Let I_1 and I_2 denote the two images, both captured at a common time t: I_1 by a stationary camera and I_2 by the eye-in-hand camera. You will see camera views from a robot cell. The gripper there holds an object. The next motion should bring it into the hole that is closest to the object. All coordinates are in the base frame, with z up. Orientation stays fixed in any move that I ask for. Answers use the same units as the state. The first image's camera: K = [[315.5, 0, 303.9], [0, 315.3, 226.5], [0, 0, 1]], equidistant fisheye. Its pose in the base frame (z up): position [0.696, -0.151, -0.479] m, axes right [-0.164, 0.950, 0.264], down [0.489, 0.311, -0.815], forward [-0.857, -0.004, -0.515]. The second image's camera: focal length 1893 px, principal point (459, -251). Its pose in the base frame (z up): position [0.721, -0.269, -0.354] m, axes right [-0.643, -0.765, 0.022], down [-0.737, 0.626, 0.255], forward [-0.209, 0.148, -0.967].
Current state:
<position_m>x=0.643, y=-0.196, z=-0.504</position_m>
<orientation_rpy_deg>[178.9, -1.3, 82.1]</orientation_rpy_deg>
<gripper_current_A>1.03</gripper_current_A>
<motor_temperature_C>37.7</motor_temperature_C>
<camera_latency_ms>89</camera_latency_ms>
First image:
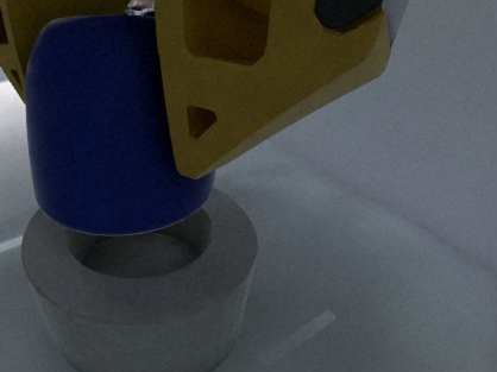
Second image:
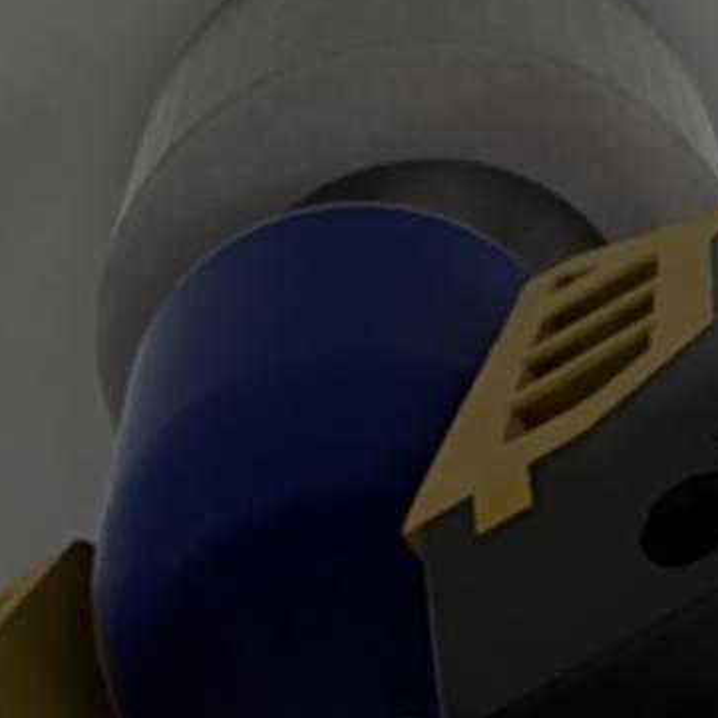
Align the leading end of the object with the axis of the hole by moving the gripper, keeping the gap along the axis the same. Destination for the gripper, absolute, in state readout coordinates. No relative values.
x=0.634, y=-0.198, z=-0.504
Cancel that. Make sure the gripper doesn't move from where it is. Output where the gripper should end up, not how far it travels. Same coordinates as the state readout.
x=0.643, y=-0.196, z=-0.504
